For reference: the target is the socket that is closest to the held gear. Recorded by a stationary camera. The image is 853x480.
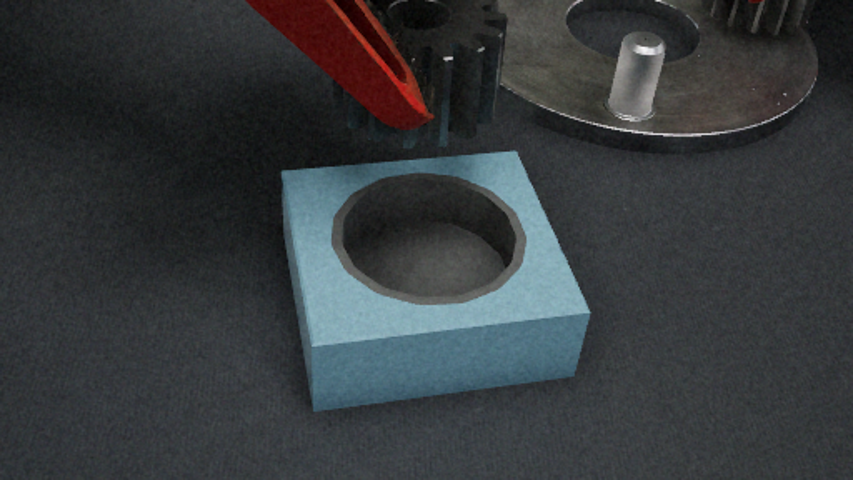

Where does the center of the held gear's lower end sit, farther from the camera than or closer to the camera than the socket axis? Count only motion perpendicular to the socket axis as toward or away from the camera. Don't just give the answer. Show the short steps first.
Bottom at (415, 100), socket at (429, 234)
Gap along the axis ≈ 25.5 mm
Pushed straight in, it lands at (410, 177)
Its miss has a component of 54.8 px farther from the camera
Scale that way ≈ 2.44 px/mm
Offset = 54.8 / 2.44 = 22.5 mm
So: farther

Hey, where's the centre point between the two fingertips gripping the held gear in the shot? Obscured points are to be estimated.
(455, 70)

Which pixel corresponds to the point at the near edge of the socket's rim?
(425, 297)

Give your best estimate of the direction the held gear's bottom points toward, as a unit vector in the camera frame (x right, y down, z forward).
[-0.05, 0.74, 0.67]
